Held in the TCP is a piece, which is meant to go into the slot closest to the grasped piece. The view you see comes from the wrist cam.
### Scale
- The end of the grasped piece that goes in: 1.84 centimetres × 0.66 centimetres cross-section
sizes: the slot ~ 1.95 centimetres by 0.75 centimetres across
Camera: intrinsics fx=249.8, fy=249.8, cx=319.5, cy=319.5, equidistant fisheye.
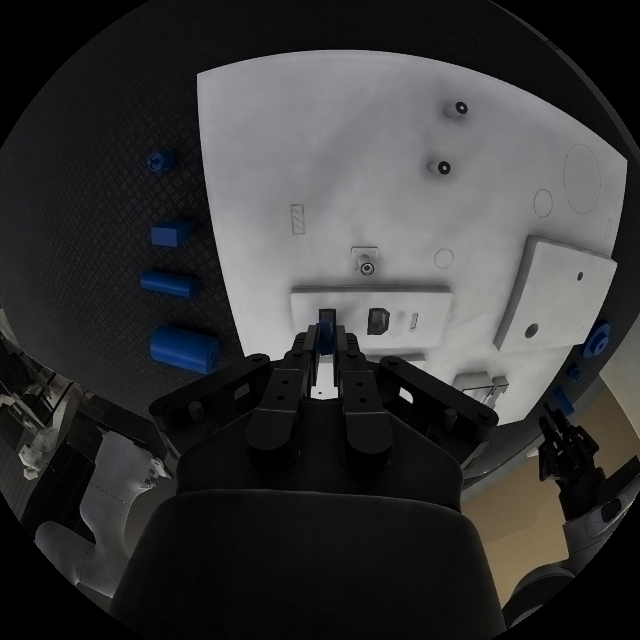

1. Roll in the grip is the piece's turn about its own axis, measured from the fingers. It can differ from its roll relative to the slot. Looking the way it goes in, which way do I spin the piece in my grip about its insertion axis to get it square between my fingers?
Clockwise
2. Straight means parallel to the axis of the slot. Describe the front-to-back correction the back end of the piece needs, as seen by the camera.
Leaning away from the camera
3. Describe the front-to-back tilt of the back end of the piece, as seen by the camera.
Leaning toward the camera
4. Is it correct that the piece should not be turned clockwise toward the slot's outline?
No
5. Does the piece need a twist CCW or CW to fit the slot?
It needs an 11° twist CW.
